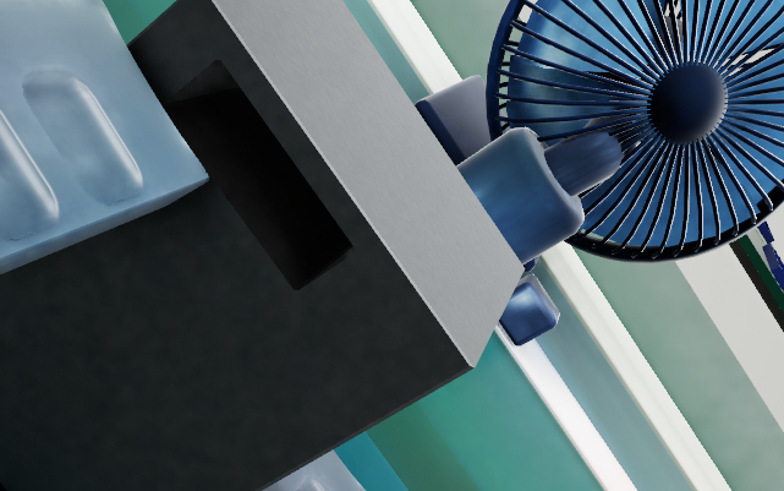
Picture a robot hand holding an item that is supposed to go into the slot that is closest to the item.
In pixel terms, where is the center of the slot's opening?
[258, 179]
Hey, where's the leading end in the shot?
[133, 102]
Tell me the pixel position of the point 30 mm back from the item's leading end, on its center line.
[11, 124]
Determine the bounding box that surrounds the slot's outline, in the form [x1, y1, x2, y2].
[159, 57, 357, 292]
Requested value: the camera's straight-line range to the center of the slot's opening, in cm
14.8 cm
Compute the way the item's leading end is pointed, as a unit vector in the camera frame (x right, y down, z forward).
[0.17, -0.30, 0.94]
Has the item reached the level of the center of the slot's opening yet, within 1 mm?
yes
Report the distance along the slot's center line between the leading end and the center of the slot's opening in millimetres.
0.6 mm
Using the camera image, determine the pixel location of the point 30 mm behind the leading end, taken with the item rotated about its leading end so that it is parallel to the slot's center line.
[5, 129]
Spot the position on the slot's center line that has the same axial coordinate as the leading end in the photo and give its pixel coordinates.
[256, 179]
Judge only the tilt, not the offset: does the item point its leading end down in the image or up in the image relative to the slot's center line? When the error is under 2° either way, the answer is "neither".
neither
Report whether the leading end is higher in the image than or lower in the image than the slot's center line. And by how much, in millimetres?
higher, 17.5 mm
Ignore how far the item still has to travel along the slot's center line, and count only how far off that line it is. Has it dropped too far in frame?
No
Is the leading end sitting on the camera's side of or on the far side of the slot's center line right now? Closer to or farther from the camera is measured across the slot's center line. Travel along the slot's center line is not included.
far side
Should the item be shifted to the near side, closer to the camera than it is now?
Yes
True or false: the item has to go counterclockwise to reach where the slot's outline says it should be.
True.
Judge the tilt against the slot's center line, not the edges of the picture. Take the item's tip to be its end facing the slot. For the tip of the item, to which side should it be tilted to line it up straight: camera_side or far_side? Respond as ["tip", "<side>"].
["tip", "camera_side"]
